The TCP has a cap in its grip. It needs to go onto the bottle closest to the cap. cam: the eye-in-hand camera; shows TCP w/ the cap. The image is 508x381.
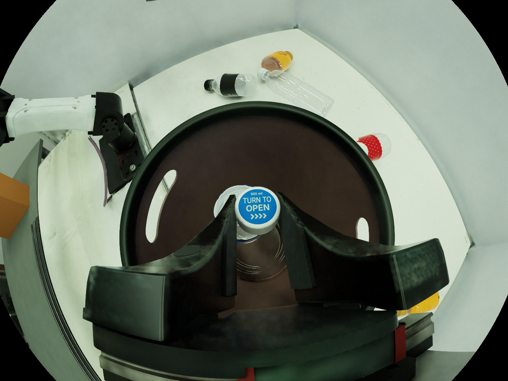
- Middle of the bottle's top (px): (238, 202)
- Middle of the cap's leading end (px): (257, 214)
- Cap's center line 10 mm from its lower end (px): (257, 208)
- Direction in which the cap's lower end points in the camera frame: [0.01, 0.46, 0.89]
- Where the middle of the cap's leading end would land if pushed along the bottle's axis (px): (256, 217)

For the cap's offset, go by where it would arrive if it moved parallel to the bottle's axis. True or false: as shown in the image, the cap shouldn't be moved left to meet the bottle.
False

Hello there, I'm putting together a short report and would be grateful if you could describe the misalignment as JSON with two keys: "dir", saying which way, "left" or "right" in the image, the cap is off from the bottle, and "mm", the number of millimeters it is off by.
{"dir": "right", "mm": 14}

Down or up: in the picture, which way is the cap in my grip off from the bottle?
down

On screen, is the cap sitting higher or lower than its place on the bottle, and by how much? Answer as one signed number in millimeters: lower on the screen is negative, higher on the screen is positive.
-12 mm

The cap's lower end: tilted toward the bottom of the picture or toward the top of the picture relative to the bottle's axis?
Down
